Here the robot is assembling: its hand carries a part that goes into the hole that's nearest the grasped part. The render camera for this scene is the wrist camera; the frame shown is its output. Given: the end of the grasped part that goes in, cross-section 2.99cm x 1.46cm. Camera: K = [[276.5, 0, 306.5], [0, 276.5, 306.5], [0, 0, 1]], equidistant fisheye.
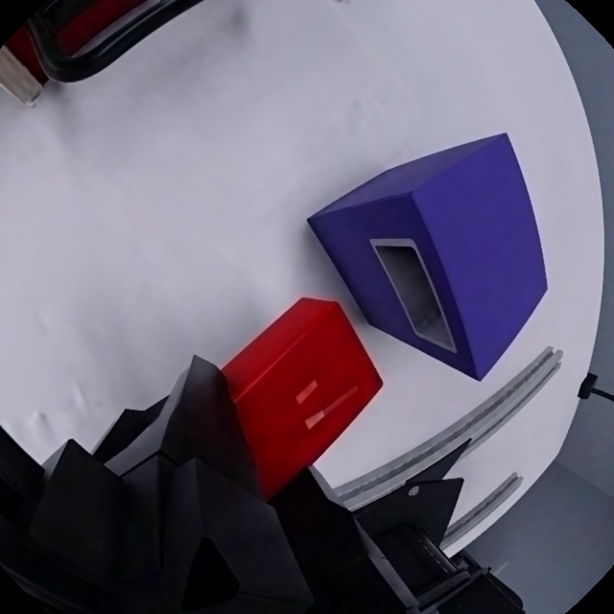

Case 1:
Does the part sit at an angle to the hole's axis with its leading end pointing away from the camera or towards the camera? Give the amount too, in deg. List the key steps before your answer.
If it were straight, the part would be seen about 80° from end-on
It's seen about 67° from end-on
Its tail end leans 80 - 67 = 13° towards the camera, so its leading end points away from the camera
Answer: Away, 13 deg
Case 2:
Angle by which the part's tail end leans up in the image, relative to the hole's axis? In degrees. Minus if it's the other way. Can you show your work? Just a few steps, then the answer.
Leading end at [347, 340]
30 mm back along its center line: [260, 424]
If it were straight, that would be at [254, 411]
The difference has a component of 14.4 px down in the image
At about 4.1 px/mm, that's 14.4 / 4.1 = 3.5 mm
Its tail end leans asin(3.5 / 30) = 7° that way, so its leading end points up in the image
Answer: -7
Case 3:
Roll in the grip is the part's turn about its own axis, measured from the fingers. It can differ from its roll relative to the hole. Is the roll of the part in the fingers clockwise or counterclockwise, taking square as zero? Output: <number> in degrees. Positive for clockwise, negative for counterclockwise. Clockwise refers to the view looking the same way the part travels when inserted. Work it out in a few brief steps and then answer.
Across its leading end, its midline runs from [321, 295] to [367, 377]
Square in the fingers, that would run from [320, 295] to [368, 377]
So it's rolled about 1° clockwise
Answer: +1
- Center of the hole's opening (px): [415, 296]
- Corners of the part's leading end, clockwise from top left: [304, 293], [340, 297], [386, 384], [351, 370]
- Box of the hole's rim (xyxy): [374, 245, 453, 347]
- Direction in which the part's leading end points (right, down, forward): [0.70, -0.61, 0.37]
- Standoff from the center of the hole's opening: 23.1 mm
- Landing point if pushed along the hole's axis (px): [409, 288]
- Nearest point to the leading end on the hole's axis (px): [354, 349]
